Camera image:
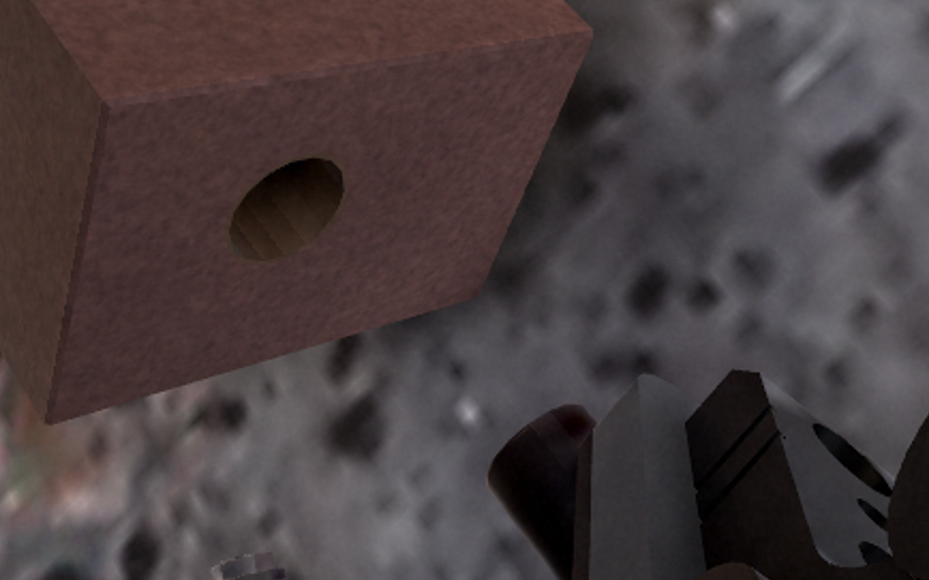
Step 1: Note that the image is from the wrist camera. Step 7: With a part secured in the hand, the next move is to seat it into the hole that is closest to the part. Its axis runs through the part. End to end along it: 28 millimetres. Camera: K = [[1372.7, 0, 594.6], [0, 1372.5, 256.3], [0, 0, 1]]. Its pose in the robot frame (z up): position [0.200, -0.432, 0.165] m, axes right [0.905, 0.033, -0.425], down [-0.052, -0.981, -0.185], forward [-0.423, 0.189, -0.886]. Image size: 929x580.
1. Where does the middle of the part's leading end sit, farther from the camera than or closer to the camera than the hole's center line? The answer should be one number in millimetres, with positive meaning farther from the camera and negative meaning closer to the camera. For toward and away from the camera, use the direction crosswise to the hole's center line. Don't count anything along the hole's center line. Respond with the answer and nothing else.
4.7

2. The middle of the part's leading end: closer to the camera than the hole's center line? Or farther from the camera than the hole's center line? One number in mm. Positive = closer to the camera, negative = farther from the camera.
-4.7

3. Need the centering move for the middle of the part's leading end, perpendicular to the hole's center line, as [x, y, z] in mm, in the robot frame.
[-1.7, -1.6, 5.8]

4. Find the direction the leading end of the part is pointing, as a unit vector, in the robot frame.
[-0.68, 0.74, 0.01]

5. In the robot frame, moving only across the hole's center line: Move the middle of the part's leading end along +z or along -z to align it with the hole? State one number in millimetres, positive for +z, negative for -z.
5.8

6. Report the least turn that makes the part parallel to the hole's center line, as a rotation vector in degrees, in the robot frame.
[0, 0, 1]

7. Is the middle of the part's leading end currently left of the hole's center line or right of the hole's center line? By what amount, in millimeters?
4.2 mm right

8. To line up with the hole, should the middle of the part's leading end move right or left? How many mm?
4.2 mm left

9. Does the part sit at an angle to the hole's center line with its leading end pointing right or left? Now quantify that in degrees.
0.9° right

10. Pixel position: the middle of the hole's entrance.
[288, 210]

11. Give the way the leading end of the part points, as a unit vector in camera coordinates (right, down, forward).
[-0.59, -0.69, 0.42]

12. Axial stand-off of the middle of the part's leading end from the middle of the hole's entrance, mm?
29.3 mm

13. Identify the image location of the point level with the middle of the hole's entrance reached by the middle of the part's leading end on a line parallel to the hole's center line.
[344, 205]
